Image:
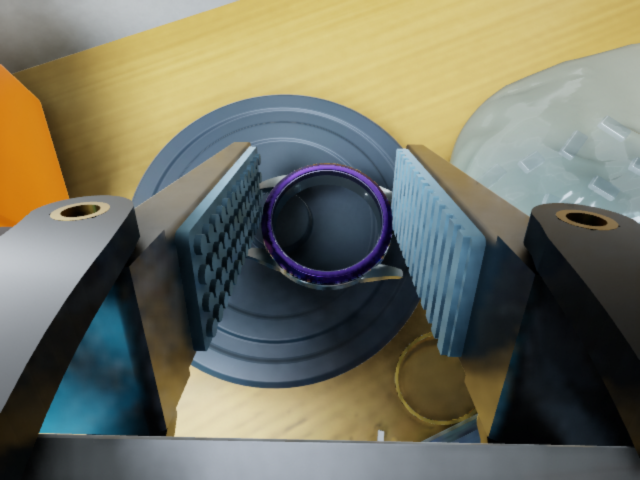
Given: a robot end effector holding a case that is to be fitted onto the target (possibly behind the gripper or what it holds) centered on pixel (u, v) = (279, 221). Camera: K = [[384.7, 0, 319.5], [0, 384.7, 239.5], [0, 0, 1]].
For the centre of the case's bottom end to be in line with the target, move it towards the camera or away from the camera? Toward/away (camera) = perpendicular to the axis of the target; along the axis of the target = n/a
Away
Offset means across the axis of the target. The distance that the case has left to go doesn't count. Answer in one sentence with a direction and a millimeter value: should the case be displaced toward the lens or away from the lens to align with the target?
It should be displaced 12 mm away from the lens.
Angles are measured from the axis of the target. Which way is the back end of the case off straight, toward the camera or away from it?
Away from the camera, by 4°.
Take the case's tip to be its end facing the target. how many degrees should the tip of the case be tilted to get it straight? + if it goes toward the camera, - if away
-4°
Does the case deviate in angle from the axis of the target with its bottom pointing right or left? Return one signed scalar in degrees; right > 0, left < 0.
-1
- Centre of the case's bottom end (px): (326, 230)
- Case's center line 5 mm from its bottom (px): (326, 224)
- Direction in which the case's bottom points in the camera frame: [0.01, 0.37, 0.93]
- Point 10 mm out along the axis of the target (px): (276, 210)
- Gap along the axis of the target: 17 mm
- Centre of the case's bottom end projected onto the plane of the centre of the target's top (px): (326, 246)
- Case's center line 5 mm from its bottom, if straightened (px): (326, 225)
